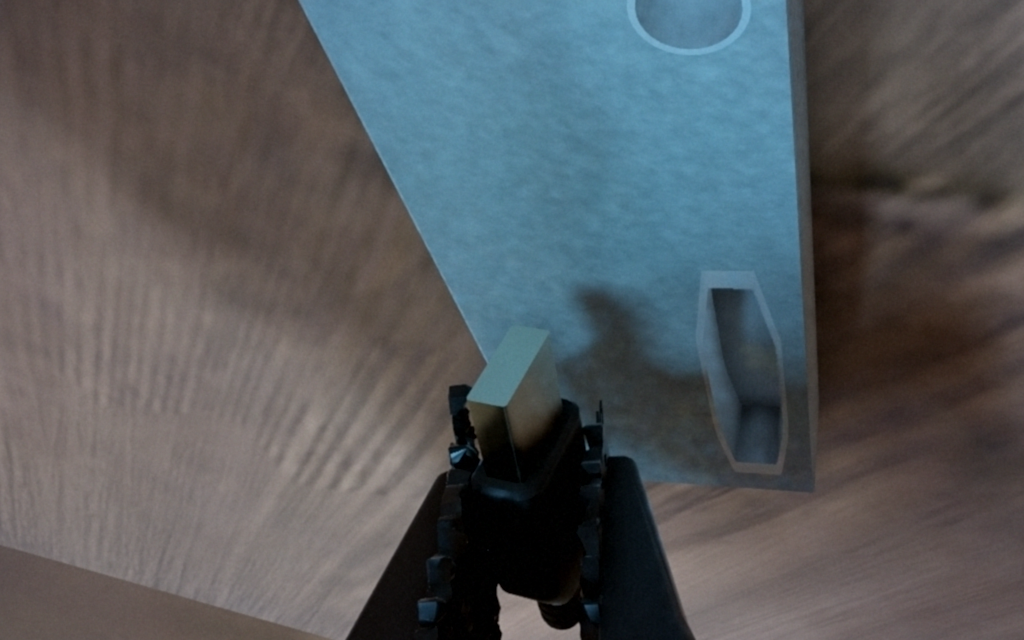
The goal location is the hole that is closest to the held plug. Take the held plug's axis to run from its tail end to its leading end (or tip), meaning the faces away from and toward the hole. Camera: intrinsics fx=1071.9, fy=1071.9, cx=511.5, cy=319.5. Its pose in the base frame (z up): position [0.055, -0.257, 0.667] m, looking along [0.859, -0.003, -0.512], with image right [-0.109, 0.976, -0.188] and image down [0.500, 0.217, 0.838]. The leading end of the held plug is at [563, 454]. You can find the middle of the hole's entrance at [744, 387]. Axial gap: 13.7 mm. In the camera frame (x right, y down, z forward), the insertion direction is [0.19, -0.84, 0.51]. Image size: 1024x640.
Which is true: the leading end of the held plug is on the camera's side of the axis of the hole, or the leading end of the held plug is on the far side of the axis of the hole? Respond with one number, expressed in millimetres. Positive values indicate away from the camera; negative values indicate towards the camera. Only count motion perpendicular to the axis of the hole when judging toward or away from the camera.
-1.7

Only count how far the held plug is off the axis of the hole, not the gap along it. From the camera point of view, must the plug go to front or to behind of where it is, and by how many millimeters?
To behind, 1.7 mm

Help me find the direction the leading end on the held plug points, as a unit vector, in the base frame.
[0.22, 0.25, -0.94]

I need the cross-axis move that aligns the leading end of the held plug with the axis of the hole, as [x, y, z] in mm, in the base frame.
[-1.8, 20.9, 0.0]

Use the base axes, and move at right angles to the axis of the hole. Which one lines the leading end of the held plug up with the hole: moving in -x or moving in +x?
-x

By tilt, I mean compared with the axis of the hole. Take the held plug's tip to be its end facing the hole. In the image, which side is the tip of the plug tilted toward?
Right

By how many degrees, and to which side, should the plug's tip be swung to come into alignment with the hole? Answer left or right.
12 degrees, left

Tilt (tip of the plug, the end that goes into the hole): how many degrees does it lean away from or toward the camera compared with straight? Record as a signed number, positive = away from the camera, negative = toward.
15°

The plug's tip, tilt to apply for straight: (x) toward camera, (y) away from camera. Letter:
x

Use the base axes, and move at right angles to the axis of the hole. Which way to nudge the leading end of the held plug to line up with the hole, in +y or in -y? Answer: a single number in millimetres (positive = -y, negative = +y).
-20.9
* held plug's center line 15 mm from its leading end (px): [514, 550]
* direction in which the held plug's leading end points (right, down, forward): [0.39, -0.63, 0.67]
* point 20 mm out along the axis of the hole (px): [731, 536]
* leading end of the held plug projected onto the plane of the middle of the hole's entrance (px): [580, 357]
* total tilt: 19 deg
